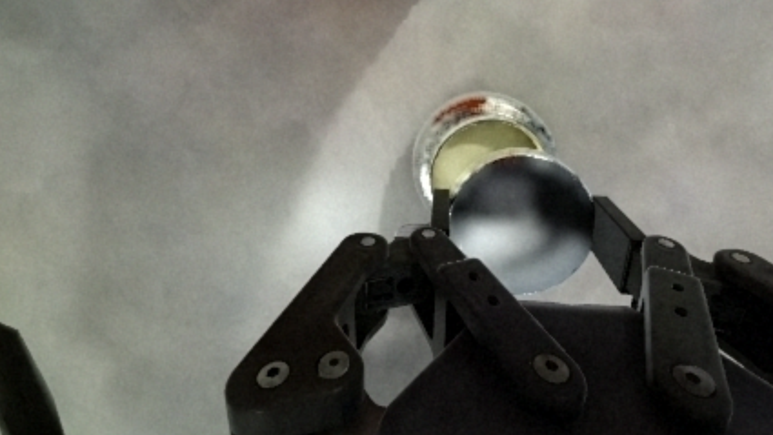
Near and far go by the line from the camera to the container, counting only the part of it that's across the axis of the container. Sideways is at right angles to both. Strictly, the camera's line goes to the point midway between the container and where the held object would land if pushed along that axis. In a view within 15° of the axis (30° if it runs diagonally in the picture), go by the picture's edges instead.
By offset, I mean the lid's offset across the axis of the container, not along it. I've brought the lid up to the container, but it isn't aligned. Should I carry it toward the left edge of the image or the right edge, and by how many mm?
The left edge, 2.5 mm

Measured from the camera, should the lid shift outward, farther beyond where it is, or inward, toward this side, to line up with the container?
Inward

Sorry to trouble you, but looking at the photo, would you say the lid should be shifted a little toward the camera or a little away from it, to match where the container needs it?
toward
